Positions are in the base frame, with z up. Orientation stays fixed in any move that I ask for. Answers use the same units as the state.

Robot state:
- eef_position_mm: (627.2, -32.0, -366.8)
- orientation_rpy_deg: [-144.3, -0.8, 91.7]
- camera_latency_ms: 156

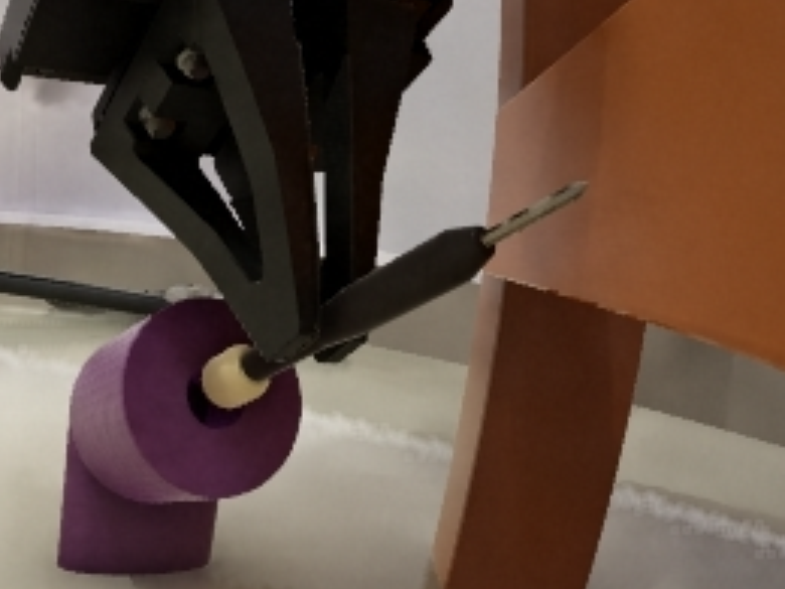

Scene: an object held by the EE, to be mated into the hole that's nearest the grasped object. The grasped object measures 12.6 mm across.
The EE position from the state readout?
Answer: (627.2, -32.0, -366.8)
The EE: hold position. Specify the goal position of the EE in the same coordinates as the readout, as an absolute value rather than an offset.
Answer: (627.2, -32.0, -366.8)
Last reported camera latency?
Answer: 156 ms
